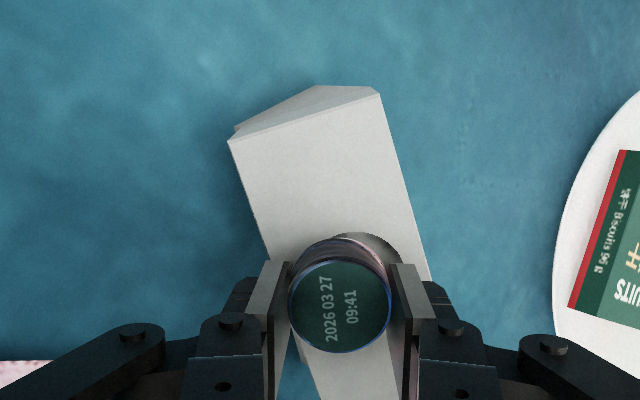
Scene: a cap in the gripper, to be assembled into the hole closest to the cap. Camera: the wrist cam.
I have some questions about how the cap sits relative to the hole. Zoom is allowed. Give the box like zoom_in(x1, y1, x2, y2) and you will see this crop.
zoom_in(270, 180, 480, 390)
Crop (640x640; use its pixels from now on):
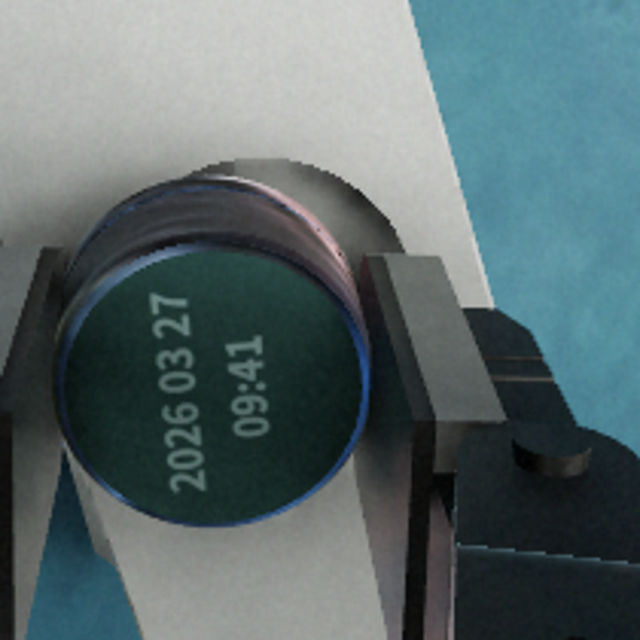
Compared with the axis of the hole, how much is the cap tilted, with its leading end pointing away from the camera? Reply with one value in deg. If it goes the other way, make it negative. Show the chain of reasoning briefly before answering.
Leading end at [208, 316]
10 mm back along its center line: [211, 362]
If it were straight, that would be at [211, 361]
The difference has a component of 0.7 px farther from the camera
At about 10.26 px/mm, that's 0.7 / 10.26 = 0.1 mm
Its rear end leans asin(0.1 / 10) = 1° that way, so its leading end points closer to the camera
Answer: -1
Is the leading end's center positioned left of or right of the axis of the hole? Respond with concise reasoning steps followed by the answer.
Leading end at [208, 316], hole at [258, 306]
Gap along the axis ≈ 1.2 mm
Pushed straight in, it lands at [207, 311]
Its miss has a component of 50.9 px left
Scale that way ≈ 10.42 px/mm
Offset = 50.9 / 10.42 = 4.9 mm
Answer: Left
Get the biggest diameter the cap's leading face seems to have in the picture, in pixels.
299 px
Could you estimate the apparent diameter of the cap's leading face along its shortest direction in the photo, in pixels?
275 px
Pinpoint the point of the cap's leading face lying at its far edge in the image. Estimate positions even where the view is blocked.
[223, 450]
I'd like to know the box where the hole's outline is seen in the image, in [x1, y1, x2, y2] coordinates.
[102, 157, 414, 447]
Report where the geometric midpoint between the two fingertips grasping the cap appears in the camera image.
[210, 378]
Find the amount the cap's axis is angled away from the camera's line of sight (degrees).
24°
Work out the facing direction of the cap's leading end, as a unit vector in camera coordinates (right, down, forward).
[0.00, -0.27, 0.96]
